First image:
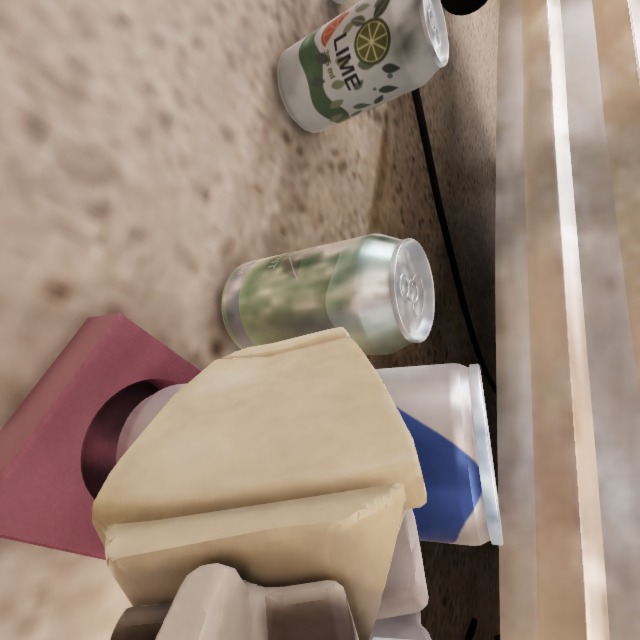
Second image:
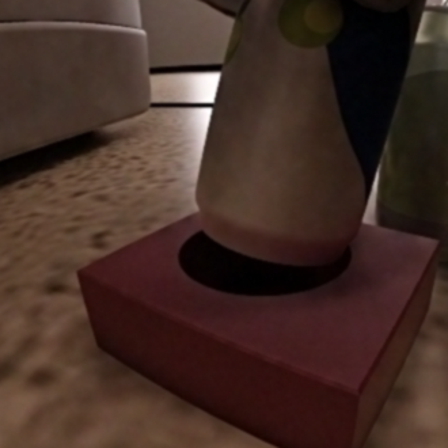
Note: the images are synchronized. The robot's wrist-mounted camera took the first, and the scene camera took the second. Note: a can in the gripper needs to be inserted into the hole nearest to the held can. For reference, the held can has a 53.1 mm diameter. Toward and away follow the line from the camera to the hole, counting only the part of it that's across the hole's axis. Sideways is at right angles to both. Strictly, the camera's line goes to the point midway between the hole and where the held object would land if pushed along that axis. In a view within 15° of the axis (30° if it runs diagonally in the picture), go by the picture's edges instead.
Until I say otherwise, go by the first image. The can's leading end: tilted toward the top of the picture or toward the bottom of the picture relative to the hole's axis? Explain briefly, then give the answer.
Leading end at (162, 445)
50 mm back along its center line: (258, 446)
If it were straight, that would be at (238, 464)
The difference has a component of 22.4 px toward the top of the picture
At about 2.83 px/mm, that's 22.4 / 2.83 = 7.9 mm
Its rear end leans asin(7.9 / 50) = 9° that way, so its leading end points toward the bottom of the picture
Answer: down
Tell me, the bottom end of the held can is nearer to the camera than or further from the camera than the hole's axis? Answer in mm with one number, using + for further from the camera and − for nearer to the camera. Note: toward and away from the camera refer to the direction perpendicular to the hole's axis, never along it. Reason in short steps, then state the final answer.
The first image: leading end at (162, 445), hole at (151, 443)
The second image: leading end at (271, 235), hole at (264, 249)
Let g be the gap along the axis, d the offset away from the first image's camera, and s the offset downward in the first image
s ≈ -0.1 mm
In the first image it looks 4.9 mm out along the axis: 0.53 g + 0.85 d = 4.9
In the second image it looks 4.5 mm out along the axis: 0.9 g - 0.18 d - 0.4 s = 4.5
Solving: g = 5.4 mm, d = 2.4 mm
Answer: +2.4
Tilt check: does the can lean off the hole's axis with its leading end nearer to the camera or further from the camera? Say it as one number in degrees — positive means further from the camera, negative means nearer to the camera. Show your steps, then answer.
Leading end at (162, 445)
50 mm back along its center line: (258, 446)
If it were straight, that would be at (238, 464)
The difference has a component of 16.4 px further from the camera
At about 1.87 px/mm, that's 16.4 / 1.87 = 8.8 mm
Its rear end leans asin(8.8 / 50) = 10° that way, so its leading end points nearer to the camera
Answer: -10
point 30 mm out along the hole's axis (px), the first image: (191, 453)
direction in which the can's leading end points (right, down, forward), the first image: [-0.91, 0.13, 0.38]
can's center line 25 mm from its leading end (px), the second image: (289, 160)
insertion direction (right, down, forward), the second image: [-0.05, 0.90, 0.43]
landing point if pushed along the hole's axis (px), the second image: (271, 250)
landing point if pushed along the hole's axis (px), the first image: (156, 444)
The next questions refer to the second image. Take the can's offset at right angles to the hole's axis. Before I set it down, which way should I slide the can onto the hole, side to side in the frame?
Left
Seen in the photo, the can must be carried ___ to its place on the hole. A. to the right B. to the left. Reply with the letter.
B
